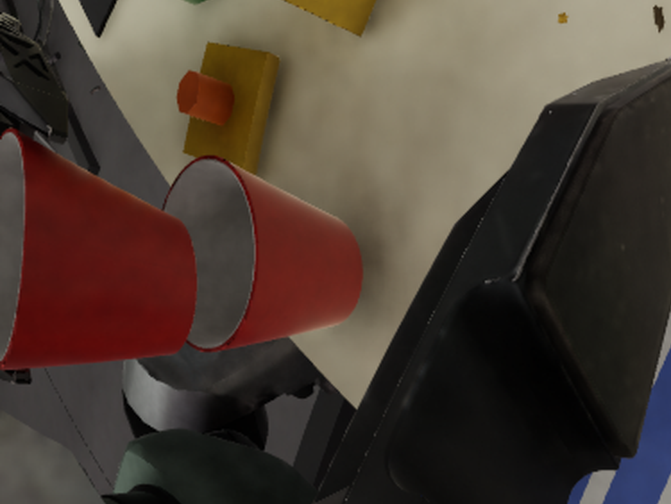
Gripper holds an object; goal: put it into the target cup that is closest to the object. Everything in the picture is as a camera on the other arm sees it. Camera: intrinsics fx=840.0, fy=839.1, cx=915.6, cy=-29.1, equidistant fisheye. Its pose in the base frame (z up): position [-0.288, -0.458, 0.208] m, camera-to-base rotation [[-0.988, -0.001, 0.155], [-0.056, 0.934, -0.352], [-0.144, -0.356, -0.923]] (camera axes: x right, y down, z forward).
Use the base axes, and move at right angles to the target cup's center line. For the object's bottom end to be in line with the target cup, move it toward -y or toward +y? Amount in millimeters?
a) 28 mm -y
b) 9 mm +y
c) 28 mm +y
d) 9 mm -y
d
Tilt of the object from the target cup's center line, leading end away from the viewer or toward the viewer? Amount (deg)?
toward, 6°
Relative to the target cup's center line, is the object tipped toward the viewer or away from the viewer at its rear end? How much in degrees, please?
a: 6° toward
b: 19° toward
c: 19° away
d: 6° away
d
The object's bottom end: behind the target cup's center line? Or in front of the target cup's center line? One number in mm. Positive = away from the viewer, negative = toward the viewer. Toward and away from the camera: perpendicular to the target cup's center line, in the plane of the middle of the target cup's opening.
-7
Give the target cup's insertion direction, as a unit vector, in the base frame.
[0.00, 0.00, -1.00]
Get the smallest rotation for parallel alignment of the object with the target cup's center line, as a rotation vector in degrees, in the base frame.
[-1, -6, 0]
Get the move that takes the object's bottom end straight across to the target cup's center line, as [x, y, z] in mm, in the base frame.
[8.2, -8.8, 0.0]
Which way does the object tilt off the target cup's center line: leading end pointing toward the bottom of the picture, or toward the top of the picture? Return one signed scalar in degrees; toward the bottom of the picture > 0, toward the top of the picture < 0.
2
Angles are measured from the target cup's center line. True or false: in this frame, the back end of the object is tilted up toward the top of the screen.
True
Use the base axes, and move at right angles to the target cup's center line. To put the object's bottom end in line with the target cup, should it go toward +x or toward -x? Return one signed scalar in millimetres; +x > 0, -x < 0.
8
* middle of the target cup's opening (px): (202, 252)
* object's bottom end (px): (168, 285)
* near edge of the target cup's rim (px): (253, 258)
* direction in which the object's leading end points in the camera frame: [0.25, 0.37, 0.90]
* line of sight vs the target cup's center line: 56°
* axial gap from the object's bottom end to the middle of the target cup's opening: 16 mm
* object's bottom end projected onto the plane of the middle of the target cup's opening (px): (214, 291)
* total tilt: 6°
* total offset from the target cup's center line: 12 mm
